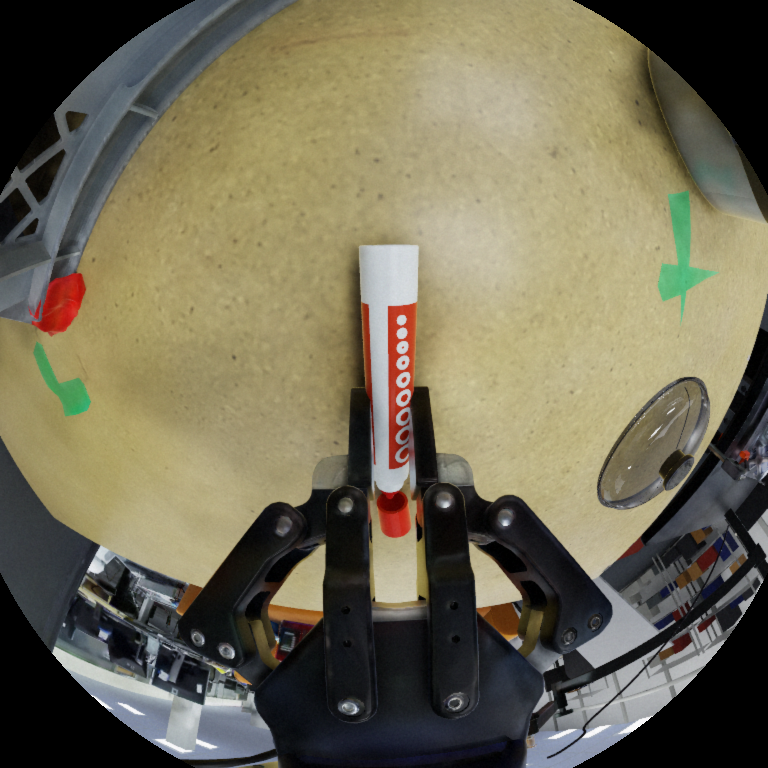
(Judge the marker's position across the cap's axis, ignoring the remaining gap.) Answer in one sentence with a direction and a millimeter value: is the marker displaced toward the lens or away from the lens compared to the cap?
It is displaced 7.0 mm toward the lens.
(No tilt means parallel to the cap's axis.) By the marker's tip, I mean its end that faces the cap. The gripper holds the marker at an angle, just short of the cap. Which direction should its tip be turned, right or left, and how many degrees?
Right, 5.8 degrees
